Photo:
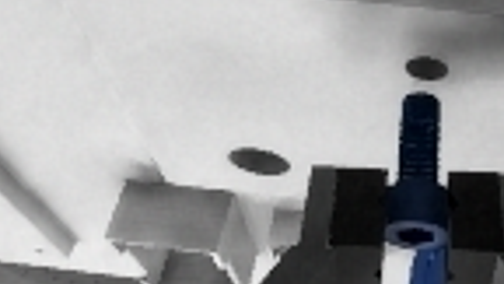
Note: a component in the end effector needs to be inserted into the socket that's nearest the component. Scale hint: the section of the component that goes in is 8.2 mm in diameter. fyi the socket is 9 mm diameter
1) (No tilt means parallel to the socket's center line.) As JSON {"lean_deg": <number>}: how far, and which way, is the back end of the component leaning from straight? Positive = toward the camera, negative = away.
{"lean_deg": 5}
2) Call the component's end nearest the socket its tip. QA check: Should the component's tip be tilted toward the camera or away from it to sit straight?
The tip should be tilted 5° toward the camera.
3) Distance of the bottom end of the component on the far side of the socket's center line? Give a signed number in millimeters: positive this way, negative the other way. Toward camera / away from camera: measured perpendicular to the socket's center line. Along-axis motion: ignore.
6.7
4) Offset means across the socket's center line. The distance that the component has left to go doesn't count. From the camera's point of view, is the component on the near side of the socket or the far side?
The far side.
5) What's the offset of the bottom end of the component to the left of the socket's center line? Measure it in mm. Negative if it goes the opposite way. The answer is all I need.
0.4
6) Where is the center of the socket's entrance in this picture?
[426, 69]
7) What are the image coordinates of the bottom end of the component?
[421, 101]
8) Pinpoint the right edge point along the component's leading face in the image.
[440, 102]
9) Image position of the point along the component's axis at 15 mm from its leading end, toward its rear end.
[418, 167]
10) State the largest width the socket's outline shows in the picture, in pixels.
42
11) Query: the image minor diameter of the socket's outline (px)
22
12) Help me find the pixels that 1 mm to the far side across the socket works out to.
2.5
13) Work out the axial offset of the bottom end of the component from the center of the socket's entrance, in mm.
3.9
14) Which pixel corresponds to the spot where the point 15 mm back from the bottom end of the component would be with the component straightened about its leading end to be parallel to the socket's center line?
[413, 170]
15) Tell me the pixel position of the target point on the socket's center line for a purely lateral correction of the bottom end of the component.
[424, 86]
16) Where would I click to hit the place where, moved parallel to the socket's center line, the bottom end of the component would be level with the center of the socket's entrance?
[422, 85]
